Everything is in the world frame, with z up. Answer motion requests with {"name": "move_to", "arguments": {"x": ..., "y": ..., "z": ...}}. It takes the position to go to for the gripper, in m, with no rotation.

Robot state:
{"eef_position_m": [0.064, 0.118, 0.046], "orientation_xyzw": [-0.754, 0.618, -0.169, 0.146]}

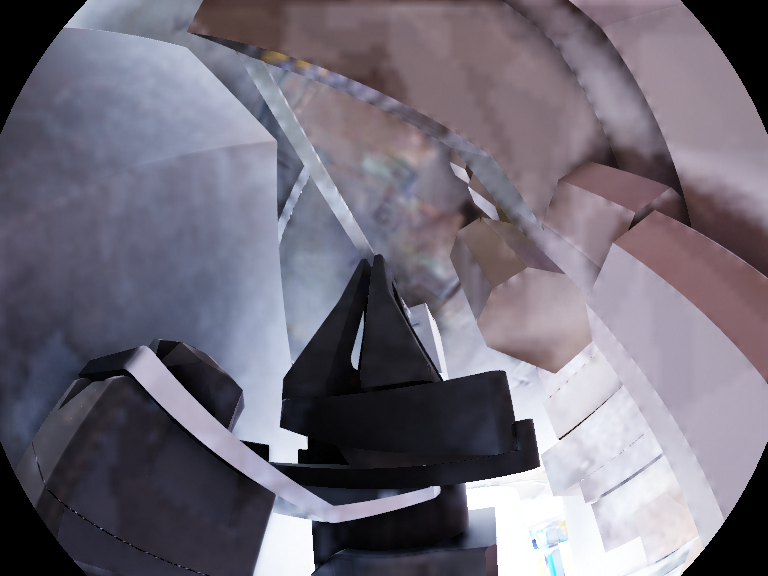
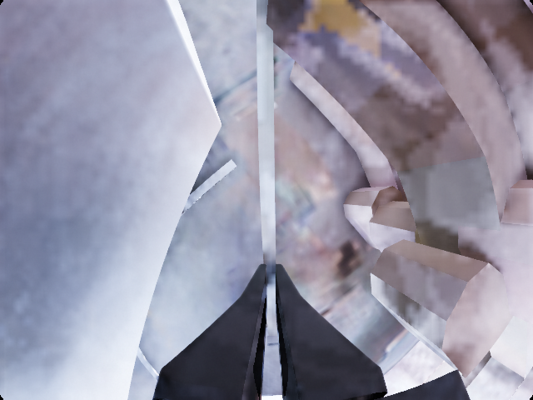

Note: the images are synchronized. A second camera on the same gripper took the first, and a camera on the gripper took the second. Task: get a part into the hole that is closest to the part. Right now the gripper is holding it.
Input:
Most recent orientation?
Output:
[-0.754, 0.618, -0.169, 0.146]
